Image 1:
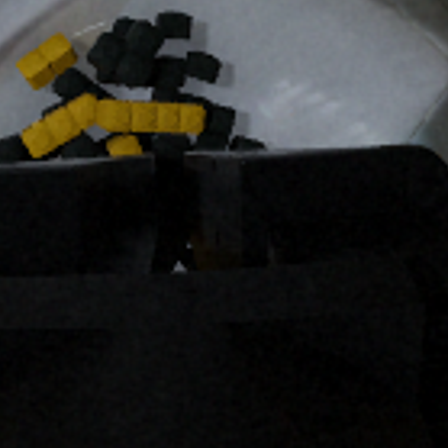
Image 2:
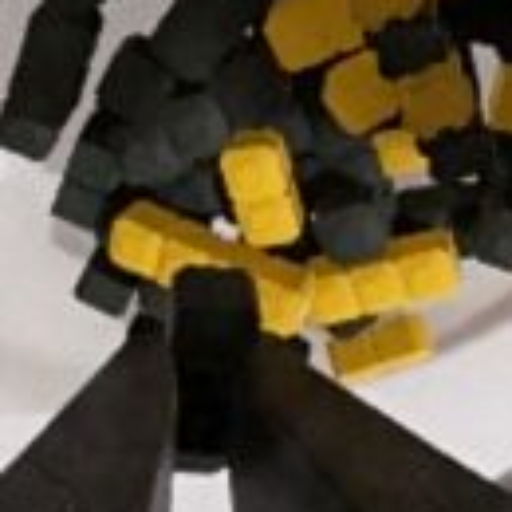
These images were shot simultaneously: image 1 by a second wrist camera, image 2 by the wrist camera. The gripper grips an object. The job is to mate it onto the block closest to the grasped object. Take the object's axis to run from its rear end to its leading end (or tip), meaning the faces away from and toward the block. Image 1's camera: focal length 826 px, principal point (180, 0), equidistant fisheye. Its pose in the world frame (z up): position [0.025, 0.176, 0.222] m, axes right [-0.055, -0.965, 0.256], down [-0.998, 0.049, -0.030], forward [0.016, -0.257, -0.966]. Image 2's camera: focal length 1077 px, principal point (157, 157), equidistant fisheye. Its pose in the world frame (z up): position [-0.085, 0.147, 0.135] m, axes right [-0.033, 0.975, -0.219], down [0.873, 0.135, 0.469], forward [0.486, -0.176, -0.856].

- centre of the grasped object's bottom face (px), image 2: (198, 354)
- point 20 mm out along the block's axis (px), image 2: (233, 290)
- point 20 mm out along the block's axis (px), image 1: (150, 179)
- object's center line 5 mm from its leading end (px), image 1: (169, 188)
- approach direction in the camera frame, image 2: [0.22, -0.47, 0.86]
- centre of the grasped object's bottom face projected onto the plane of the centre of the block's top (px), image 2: (244, 203)
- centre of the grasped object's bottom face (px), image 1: (170, 184)
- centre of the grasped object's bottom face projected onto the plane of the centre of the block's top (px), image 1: (140, 161)
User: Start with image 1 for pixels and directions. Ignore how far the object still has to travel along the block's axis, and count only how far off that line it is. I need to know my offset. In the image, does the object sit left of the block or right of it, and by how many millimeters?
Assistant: Right of it, 1.8 mm
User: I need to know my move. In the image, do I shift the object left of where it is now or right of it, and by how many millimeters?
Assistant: Left of it, 1.8 mm
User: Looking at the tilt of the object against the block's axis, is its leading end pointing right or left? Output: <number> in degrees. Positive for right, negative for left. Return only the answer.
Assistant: 15
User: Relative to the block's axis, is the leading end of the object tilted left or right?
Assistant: right
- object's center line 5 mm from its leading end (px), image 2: (202, 386)
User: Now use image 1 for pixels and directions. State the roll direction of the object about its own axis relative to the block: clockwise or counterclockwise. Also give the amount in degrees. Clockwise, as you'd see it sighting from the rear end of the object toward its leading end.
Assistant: clockwise, 25°
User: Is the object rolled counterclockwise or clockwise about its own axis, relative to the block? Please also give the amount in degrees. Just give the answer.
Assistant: clockwise, 25°
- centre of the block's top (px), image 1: (133, 165)
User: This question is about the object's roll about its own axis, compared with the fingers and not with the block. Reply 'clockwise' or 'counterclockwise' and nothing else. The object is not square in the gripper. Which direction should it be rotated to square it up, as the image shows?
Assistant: counterclockwise
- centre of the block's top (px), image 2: (258, 201)
